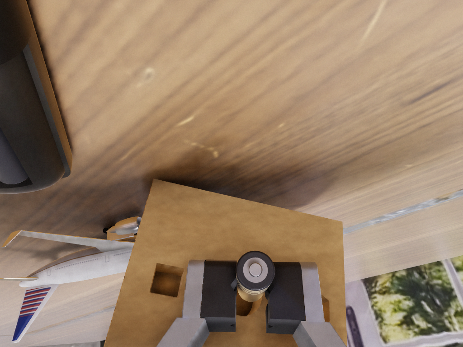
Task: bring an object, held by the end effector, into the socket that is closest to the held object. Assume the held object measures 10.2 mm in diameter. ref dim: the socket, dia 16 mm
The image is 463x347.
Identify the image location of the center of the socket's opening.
(242, 294)
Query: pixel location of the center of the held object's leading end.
(250, 287)
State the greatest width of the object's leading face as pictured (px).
29 px
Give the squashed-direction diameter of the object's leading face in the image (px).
27 px
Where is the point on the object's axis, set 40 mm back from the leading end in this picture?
(254, 271)
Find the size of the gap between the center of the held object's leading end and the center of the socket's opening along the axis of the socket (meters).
0.0100 m
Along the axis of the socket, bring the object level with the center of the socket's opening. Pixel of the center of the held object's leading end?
(244, 292)
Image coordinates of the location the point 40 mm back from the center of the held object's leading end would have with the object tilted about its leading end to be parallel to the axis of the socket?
(290, 258)
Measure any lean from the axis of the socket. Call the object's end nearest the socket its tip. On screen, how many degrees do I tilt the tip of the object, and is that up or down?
5°, down
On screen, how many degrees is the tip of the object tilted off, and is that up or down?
5°, up
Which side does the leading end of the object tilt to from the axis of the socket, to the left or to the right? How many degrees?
Right, 14 deg
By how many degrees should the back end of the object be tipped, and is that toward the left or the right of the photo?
14°, toward the right.
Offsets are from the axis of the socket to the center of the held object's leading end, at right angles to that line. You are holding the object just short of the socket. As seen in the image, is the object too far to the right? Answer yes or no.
Yes
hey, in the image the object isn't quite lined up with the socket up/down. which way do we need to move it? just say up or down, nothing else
down
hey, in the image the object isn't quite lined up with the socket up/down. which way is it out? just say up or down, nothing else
up
